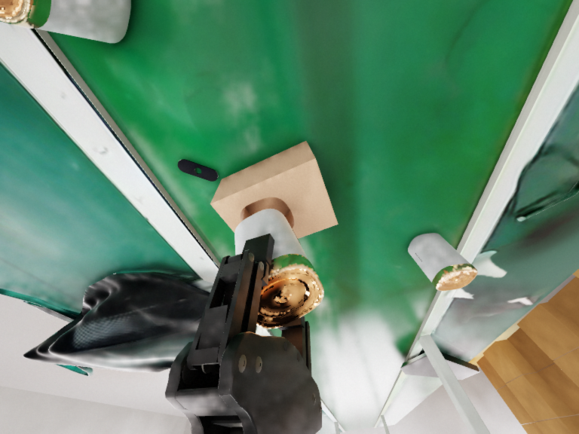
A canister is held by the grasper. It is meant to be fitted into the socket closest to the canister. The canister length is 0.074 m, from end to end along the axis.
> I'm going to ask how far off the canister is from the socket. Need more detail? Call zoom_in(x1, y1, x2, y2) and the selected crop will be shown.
zoom_in(150, 160, 350, 360)
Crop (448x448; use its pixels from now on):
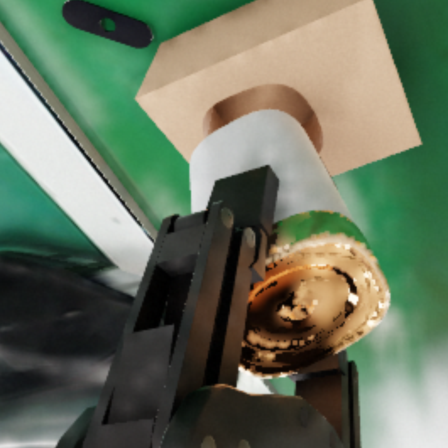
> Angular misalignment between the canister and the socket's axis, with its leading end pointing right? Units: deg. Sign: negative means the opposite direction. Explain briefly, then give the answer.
Leading end at (257, 165)
50 mm back along its center line: (282, 250)
If it were straight, that would be at (253, 269)
The difference has a component of 29.0 px right
At about 3.14 px/mm, that's 29.0 / 3.14 = 9.2 mm
Its tail end leans asin(9.2 / 50) = 11° that way, so its leading end points left
Final answer: -11
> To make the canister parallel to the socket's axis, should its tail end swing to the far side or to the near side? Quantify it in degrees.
9° to the far side
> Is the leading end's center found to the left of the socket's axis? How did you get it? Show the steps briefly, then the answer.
Leading end at (257, 165), socket at (264, 135)
Gap along the axis ≈ 24.3 mm
Pushed straight in, it lands at (258, 130)
Its miss has a component of 6.5 px left
Scale that way ≈ 2.16 px/mm
Offset = 6.5 / 2.16 = 3.0 mm
Final answer: Yes
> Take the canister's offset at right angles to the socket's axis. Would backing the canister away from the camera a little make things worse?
No
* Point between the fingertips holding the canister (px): (285, 244)
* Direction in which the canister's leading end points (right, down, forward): [-0.27, -0.47, 0.84]
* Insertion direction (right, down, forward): [-0.08, -0.60, 0.79]
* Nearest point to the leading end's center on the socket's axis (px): (264, 170)
